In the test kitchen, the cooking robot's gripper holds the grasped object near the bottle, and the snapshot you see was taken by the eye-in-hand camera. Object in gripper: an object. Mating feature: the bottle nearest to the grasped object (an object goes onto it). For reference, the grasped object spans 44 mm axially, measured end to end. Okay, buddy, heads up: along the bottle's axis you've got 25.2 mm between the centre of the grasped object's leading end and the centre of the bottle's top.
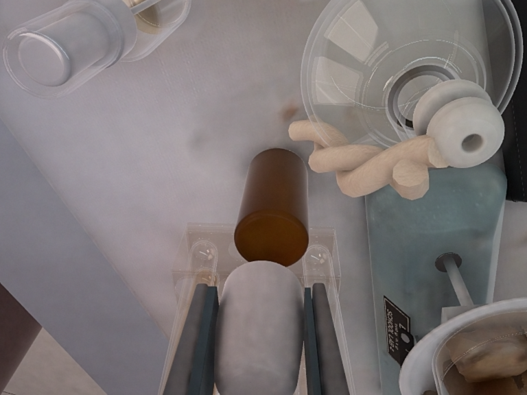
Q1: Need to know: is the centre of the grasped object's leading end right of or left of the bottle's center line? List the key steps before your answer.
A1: Leading end at (263, 293), bottle at (271, 244)
Gap along the axis ≈ 25.2 mm
Pushed straight on, it lands at (266, 249)
Its miss has a component of 4.3 px left
Scale that way ≈ 2.38 px/mm
Offset = 4.3 / 2.38 = 1.8 mm
Final answer: Left
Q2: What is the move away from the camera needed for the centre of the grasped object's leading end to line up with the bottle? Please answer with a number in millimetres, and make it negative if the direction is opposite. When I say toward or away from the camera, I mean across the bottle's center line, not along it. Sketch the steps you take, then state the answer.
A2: Leading end at (263, 293), bottle at (271, 244)
Gap along the axis ≈ 25.2 mm
Pushed straight on, it lands at (266, 249)
Its miss has a component of 5.5 px farther from the camera
Scale that way ≈ 1.84 px/mm
Offset = 5.5 / 1.84 = 3.0 mm
Final answer: -3.0
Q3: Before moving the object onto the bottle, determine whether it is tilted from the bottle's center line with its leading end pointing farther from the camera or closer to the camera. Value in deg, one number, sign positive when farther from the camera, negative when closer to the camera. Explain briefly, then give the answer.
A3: Leading end at (263, 293)
30 mm back along its center line: (257, 354)
If it were straight, that would be at (257, 363)
The difference has a component of 8.5 px closer to the camera
At about 2.01 px/mm, that's 8.5 / 2.01 = 4.2 mm
Its back end leans asin(4.2 / 30) = 8° that way, so its leading end points farther from the camera
Final answer: 8
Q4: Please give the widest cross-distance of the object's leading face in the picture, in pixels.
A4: 79
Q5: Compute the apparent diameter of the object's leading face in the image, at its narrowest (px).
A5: 64
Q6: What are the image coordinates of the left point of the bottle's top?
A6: (235, 241)
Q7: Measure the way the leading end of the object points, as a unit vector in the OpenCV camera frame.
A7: [0.05, -0.42, 0.90]
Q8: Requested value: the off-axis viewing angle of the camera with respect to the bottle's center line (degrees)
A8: 40
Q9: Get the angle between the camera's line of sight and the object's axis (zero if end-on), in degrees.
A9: 38
